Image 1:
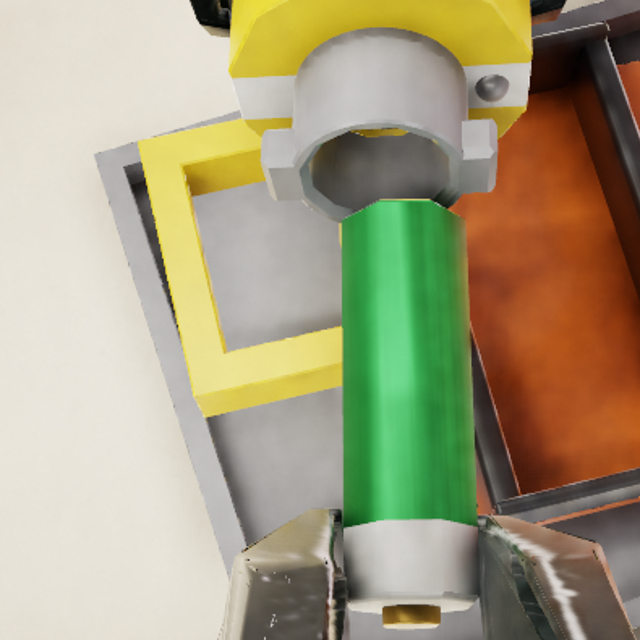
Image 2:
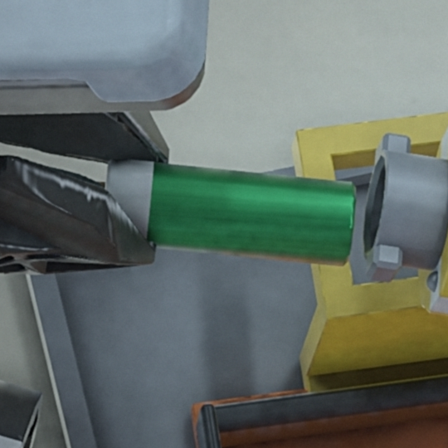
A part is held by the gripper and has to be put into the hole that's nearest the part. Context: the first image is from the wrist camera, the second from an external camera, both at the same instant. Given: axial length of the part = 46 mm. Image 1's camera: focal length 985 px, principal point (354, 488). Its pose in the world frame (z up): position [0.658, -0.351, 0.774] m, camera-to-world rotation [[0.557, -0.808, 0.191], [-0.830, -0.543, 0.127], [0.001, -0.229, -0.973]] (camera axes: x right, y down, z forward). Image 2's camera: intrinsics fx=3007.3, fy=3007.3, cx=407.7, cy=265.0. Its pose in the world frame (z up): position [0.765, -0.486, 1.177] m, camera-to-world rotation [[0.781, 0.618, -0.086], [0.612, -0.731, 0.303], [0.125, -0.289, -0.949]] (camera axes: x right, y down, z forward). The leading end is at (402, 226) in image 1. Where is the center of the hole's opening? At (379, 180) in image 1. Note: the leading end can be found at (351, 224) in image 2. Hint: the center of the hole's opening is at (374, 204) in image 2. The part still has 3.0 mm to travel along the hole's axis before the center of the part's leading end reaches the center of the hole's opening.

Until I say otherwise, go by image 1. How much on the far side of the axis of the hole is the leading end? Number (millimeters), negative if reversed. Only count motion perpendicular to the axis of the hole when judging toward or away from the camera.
4.7
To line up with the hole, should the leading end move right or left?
Left
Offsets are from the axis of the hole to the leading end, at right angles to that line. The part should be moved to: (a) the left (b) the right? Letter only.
a
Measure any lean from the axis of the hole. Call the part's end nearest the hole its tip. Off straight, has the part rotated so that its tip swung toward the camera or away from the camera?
Toward the camera
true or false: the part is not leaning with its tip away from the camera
true
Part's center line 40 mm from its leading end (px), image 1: (410, 569)
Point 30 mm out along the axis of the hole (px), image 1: (376, 429)
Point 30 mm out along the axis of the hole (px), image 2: (207, 179)
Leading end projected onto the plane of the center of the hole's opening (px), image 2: (368, 227)
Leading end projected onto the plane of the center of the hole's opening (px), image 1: (402, 204)
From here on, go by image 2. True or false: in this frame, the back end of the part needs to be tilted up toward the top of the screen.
True
